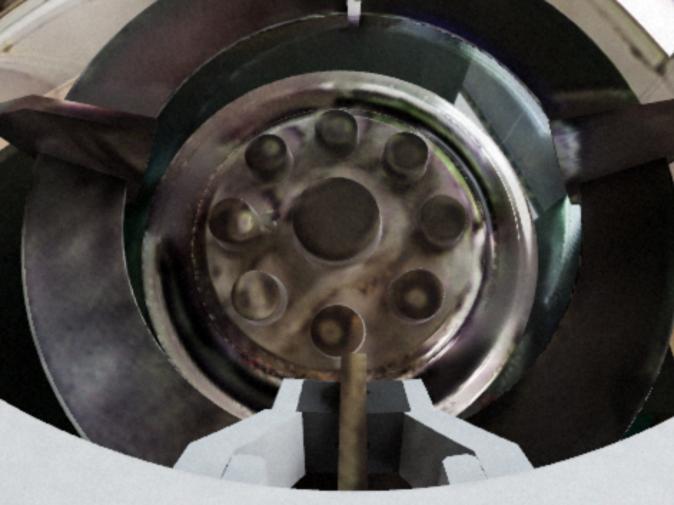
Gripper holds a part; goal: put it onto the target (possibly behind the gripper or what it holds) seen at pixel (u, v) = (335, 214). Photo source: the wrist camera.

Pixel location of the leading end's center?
(353, 199)
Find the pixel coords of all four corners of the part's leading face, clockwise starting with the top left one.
(110, 196), (353, 15), (593, 200), (350, 491)
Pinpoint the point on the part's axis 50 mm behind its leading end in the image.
(354, 129)
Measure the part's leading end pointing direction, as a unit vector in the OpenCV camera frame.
[0.01, 0.41, 0.91]
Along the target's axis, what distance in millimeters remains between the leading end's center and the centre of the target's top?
24.0 mm
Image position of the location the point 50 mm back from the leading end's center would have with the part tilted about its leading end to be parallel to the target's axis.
(356, 128)
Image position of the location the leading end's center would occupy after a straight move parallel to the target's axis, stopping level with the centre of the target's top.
(352, 220)
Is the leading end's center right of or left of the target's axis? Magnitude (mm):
right, 7.5 mm
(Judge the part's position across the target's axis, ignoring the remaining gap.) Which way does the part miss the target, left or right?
right
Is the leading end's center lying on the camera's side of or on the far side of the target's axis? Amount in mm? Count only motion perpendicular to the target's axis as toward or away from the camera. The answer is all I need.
camera's side, 3.0 mm
